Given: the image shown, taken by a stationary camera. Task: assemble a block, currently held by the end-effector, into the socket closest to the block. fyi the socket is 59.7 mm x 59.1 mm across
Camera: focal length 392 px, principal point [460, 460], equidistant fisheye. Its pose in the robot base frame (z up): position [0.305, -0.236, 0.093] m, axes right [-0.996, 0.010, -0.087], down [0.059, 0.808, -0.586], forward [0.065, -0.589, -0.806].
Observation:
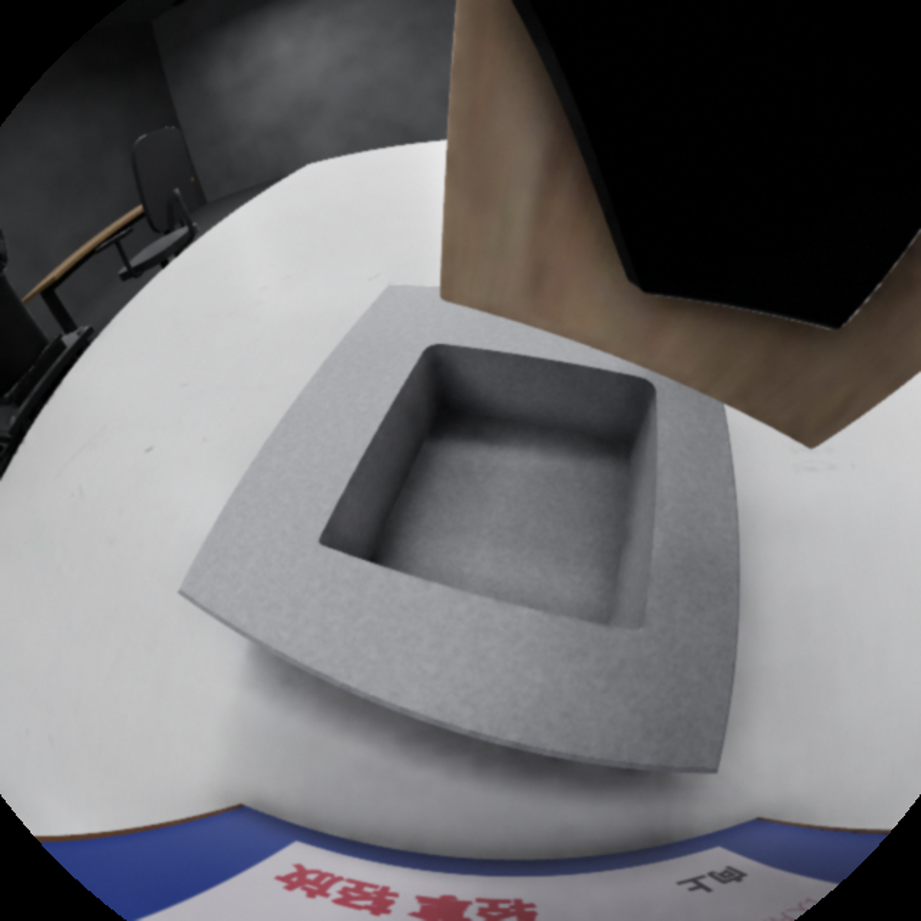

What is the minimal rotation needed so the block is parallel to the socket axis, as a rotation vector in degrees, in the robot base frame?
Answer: [13, 9, 0]

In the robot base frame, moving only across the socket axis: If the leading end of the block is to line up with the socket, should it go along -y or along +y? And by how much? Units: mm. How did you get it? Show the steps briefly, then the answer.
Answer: Move right ≈ -20.8 mm, along [-0.94, 0.33, 0.00]
Move farther from the camera ≈ -22.2 mm, along [-0.33, -0.94, 0.00]
y: -20.8 × 0.33 + -22.2 × -0.94 = 14.0 mm
Final answer: +y, 14.0 mm

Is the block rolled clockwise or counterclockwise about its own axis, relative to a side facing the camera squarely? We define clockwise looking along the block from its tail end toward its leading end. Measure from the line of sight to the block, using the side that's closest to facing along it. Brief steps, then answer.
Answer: Across its leading end, its midline runs from [497, 201] to [783, 321]
Square to the camera, that would run from [512, 187] to [787, 346]
So it's rolled about 15° counterclockwise
Final answer: counterclockwise

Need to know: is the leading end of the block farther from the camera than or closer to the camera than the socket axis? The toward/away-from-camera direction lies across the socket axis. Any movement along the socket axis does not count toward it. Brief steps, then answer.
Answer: Leading end at [656, 254], socket at [512, 450]
Gap along the axis ≈ 35.2 mm
Pushed straight in, it lands at [621, 395]
Its miss has a component of 76.4 px farther from the camera
Scale that way ≈ 3.45 px/mm
Offset = 76.4 / 3.45 = 22.1 mm
Final answer: farther

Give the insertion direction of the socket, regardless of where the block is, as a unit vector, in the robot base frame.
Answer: [0.00, 0.00, -1.00]

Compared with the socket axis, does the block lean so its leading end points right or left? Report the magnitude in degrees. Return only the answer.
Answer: left, 12°

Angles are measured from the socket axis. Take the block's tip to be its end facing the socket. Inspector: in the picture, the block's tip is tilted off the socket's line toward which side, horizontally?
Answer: Left

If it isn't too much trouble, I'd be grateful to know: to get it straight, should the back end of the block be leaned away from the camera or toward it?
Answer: Away

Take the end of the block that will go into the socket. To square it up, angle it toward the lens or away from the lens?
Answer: Toward the lens

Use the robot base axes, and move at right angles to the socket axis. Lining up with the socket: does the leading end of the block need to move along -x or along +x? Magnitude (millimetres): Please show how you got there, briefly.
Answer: Move right ≈ -20.8 mm, along [-0.94, 0.33, 0.00]
Move farther from the camera ≈ -22.2 mm, along [-0.33, -0.94, 0.00]
x: -20.8 × -0.94 + -22.2 × -0.33 = 26.9 mm
Final answer: +x, 26.9 mm

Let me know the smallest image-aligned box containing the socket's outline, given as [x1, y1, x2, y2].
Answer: [316, 342, 655, 631]

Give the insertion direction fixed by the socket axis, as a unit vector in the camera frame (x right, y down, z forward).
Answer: [0.09, 0.59, 0.81]

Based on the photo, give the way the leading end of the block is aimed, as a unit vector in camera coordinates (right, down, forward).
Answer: [-0.07, 0.40, 0.91]

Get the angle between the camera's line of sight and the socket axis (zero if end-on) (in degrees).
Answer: 37°
